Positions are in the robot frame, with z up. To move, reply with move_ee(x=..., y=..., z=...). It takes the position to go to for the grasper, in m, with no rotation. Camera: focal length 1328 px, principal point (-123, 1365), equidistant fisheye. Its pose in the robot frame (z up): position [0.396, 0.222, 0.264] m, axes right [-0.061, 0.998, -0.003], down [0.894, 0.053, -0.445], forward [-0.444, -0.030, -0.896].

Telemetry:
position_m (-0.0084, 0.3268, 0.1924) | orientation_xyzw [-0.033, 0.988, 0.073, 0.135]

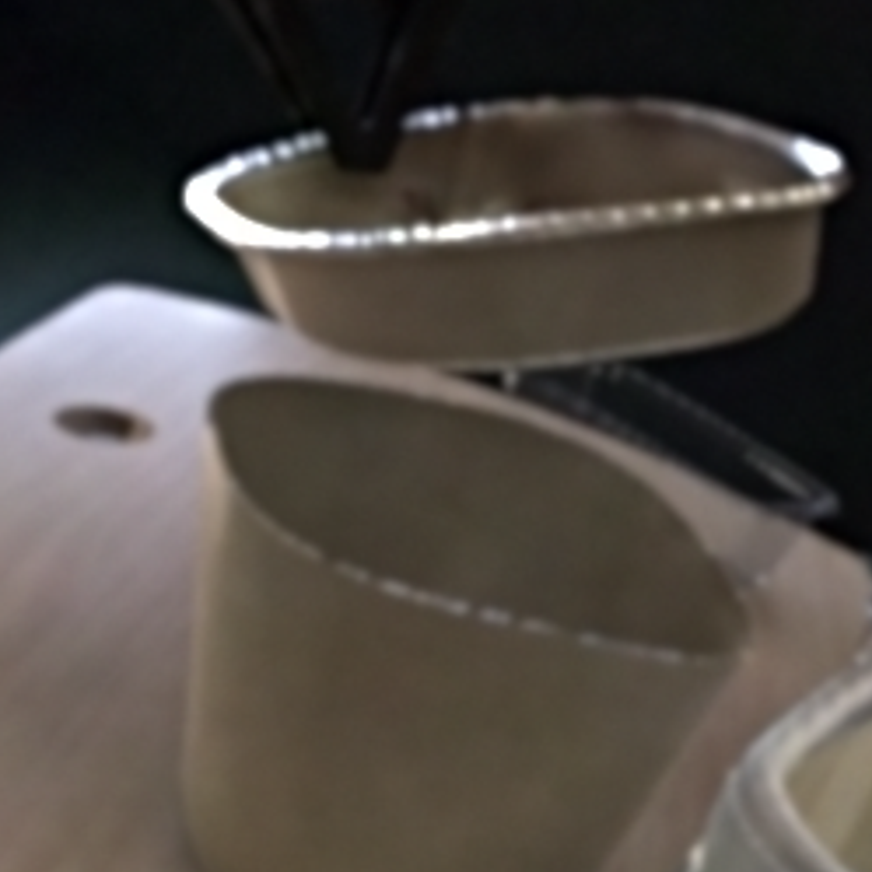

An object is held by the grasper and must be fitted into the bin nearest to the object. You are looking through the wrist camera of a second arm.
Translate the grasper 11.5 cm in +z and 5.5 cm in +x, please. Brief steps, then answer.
Now at (-0.0084, 0.3268, 0.1924)
Move by (0.0550, 0.0000, 0.1150)
x: -0.0084 + 0.0550 = 0.0466
y: 0.3268 + 0.0000 = 0.3268
z: 0.1924 + 0.1150 = 0.3074
=> move_ee(x=0.0466, y=0.3268, z=0.3074)
